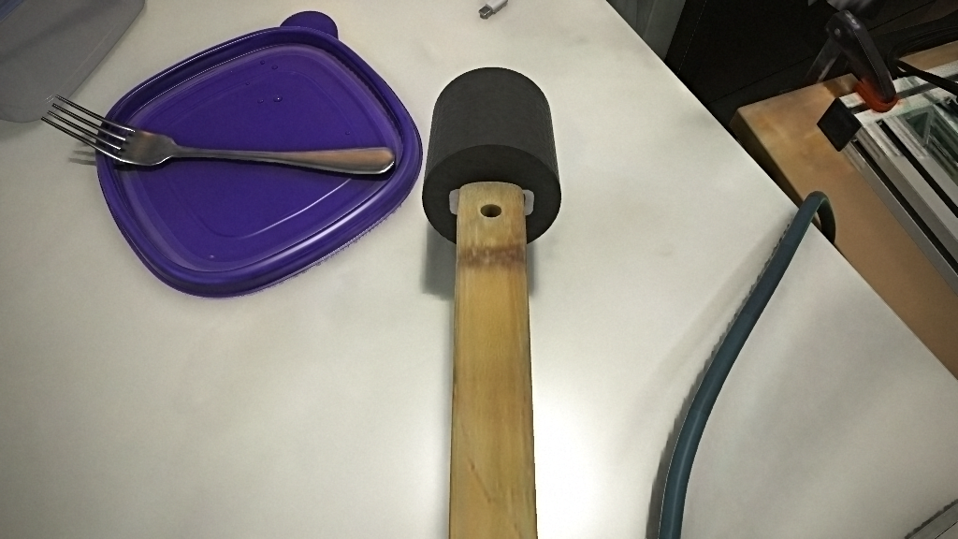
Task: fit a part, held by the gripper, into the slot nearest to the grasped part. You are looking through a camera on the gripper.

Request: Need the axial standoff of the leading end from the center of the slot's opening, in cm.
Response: 0.33 cm
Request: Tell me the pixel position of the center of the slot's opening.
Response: x=491, y=202
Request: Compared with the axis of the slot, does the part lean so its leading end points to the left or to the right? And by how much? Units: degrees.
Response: 0°
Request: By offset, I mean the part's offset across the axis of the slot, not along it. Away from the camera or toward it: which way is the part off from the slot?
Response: toward
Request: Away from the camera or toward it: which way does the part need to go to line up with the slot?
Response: away
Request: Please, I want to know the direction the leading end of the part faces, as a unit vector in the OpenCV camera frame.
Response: [0.01, -0.70, 0.71]
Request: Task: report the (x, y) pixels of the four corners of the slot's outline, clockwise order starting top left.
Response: x=457, y=191, x=525, y=192, x=524, y=213, x=458, y=212
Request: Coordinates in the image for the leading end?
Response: x=490, y=187
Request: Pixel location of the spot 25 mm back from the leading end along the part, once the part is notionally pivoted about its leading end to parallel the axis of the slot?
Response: x=490, y=230
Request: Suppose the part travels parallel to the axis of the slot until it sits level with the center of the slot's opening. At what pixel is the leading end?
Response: x=490, y=182
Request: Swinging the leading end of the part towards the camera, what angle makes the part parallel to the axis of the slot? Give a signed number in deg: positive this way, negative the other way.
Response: 1
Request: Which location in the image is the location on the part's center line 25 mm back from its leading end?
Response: x=490, y=229
